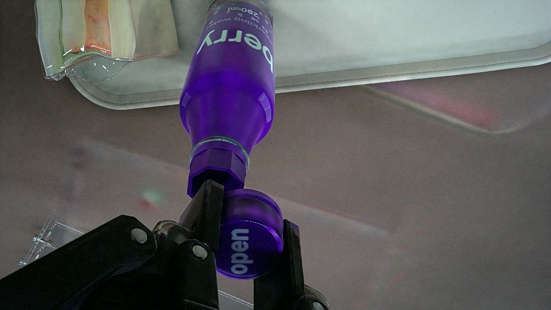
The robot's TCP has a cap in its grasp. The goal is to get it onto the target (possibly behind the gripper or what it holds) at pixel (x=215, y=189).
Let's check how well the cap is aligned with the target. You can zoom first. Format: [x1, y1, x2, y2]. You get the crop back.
[170, 130, 350, 310]
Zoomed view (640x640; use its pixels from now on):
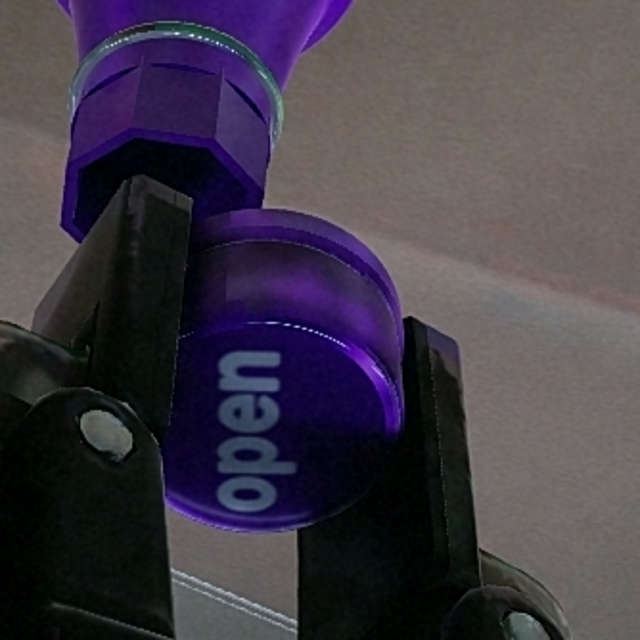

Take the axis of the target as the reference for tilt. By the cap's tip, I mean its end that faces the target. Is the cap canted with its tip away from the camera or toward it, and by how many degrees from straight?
Tip away from the camera, 9°

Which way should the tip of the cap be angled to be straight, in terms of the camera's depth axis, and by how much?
Toward the camera, 9°

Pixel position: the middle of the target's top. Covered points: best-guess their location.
[162, 209]

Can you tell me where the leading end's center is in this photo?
[264, 325]

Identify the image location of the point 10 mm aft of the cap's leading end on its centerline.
[262, 384]

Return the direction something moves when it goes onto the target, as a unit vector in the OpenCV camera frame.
[-0.01, -0.59, 0.81]

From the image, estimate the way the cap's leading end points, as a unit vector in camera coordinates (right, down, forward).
[-0.04, -0.46, 0.89]

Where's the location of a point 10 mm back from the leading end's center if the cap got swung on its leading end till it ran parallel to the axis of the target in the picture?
[259, 395]

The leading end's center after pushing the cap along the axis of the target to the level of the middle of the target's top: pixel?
[271, 216]
